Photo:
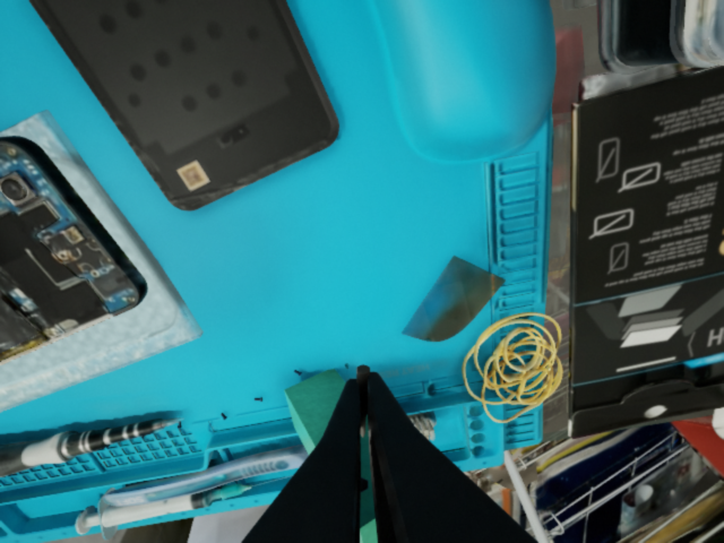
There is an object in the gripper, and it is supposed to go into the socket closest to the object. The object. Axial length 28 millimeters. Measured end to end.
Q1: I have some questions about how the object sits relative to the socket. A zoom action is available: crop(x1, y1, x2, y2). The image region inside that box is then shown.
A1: crop(260, 323, 480, 543)
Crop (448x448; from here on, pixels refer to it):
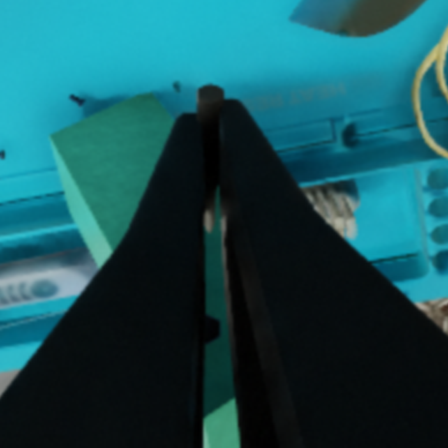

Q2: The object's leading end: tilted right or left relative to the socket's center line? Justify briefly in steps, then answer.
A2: Leading end at (209, 230)
20 mm back along its center line: (210, 133)
If it were straight, that would be at (193, 133)
The difference has a component of 16.7 px right
At about 6.99 px/mm, that's 16.7 / 6.99 = 2.4 mm
Its tail end leans asin(2.4 / 20) = 7° that way, so its leading end points left
So: Left

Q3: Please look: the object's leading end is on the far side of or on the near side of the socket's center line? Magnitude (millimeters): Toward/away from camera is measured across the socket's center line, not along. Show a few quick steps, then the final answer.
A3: Leading end at (209, 230), socket at (207, 329)
Gap along the axis ≈ 32.9 mm
Pushed straight in, it lands at (231, 361)
Its miss has a component of 36.9 px to the near side
Scale that way ≈ 5.42 px/mm
Offset = 36.9 / 5.42 = 6.8 mm
So: 6.8 mm to the near side

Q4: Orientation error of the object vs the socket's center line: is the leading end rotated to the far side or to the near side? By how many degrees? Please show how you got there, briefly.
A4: Leading end at (209, 230)
20 mm back along its center line: (210, 133)
If it were straight, that would be at (193, 133)
The difference has a component of 2.2 px to the near side
At about 5.01 px/mm, that's 2.2 / 5.01 = 0.4 mm
Its tail end leans asin(0.4 / 20) = 1° that way, so its leading end points to the far side
So: 1 degree to the far side

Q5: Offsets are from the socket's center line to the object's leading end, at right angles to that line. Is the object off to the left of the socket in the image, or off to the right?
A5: It's off to the right.
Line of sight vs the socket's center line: 34 degrees
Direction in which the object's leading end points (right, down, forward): [-0.01, 0.89, 0.45]
